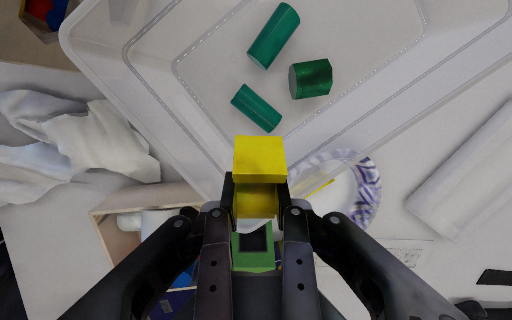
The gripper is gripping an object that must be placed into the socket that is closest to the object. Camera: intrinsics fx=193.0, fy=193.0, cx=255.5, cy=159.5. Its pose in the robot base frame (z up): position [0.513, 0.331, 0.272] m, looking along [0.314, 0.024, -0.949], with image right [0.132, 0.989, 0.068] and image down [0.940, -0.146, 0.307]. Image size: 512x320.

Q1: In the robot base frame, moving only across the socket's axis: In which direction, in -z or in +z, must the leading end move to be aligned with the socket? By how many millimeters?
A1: -z, 5.2 mm
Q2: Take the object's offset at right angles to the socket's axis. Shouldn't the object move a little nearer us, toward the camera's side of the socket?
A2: No
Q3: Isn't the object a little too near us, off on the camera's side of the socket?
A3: Yes
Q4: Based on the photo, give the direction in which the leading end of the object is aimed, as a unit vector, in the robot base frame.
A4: [0.83, -0.12, -0.54]
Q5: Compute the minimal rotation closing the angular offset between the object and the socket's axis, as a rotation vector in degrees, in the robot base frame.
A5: [-1, -4, -1]
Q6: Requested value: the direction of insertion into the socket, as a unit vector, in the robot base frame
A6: [0.86, -0.14, -0.48]
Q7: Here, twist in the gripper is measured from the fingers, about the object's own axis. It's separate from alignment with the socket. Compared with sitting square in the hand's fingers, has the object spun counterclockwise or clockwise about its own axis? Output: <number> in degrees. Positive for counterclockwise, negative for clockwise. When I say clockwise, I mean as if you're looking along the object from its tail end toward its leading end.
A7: 0
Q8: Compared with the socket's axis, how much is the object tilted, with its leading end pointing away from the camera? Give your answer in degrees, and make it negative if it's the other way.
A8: 4
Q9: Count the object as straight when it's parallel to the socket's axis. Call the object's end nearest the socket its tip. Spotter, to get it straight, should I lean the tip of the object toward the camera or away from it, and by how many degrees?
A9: Toward the camera, 4°
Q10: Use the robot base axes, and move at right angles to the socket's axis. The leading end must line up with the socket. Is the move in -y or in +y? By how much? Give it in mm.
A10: +y, 3.3 mm
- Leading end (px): (255,201)
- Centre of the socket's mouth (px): (253,237)
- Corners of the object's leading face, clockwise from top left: (237,185), (271,185), (274,218), (235,218)
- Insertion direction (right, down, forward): [-0.06, 0.68, 0.73]
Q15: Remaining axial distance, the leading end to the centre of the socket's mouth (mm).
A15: Unclear from this far: probably 82 to 107 mm. A closer look would help.
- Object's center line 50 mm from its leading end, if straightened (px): (259,158)
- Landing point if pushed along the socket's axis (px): (250,242)
